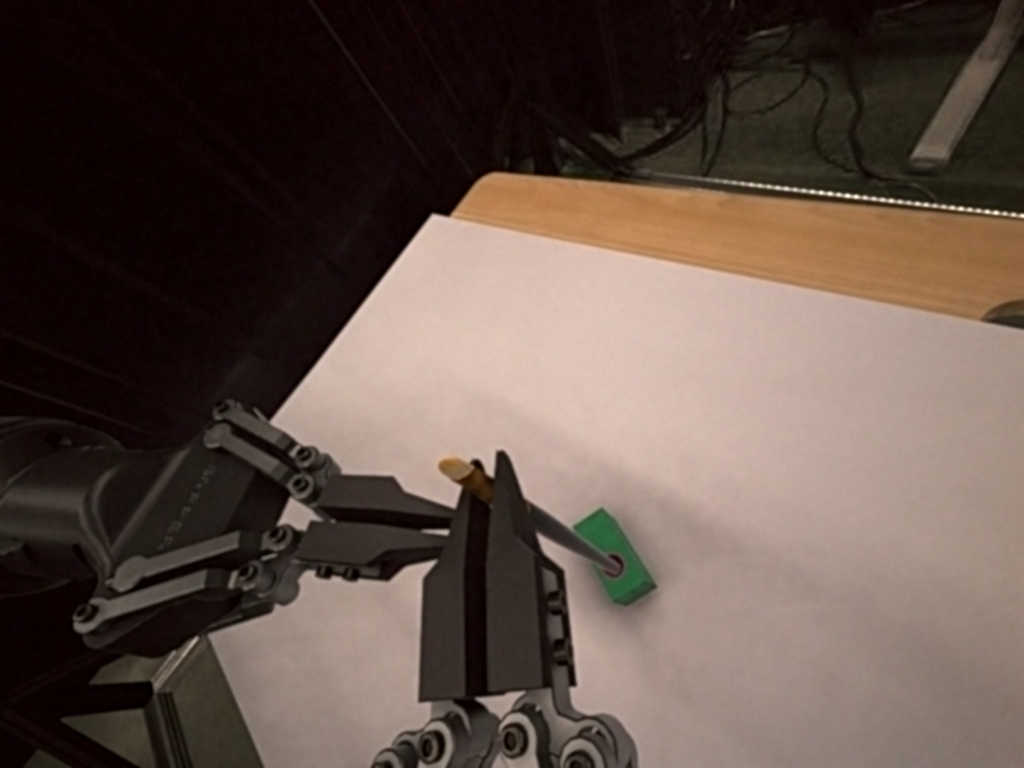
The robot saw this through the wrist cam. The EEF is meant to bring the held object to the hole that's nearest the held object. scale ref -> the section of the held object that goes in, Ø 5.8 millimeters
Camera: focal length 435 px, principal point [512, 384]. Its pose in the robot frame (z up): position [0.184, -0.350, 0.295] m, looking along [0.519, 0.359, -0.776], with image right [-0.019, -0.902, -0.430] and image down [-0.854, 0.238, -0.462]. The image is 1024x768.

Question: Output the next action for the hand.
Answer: Swing the held object's back end 2° to the right and 3° toward the bottom of the picture, pivoting on its leading end. Move the held object 7 mm to the left and 5 mm toward the top of the picture. Then guide it straight in.
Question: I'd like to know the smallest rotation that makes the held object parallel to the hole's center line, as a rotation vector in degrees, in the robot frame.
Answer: [2, -3, 0]
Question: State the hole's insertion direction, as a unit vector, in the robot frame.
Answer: [0.00, 0.00, -1.00]
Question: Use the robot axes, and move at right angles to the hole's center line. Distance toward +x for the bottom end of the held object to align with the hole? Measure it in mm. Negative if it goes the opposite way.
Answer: 5
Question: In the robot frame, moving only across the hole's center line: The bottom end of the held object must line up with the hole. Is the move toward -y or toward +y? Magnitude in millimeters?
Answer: +y, 7 mm
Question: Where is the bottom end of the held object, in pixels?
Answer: [615, 569]
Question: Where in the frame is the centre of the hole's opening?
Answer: [612, 565]
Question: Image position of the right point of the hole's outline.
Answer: [623, 564]
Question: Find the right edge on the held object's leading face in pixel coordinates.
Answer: [621, 568]
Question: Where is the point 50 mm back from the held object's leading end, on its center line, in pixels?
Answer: [581, 547]
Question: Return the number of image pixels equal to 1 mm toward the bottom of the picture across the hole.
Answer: 1.9
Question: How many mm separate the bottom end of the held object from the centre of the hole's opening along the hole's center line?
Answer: 24 mm
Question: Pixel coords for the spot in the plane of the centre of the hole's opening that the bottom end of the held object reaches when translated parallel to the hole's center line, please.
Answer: [626, 574]
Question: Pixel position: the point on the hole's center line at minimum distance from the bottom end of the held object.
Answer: [601, 559]
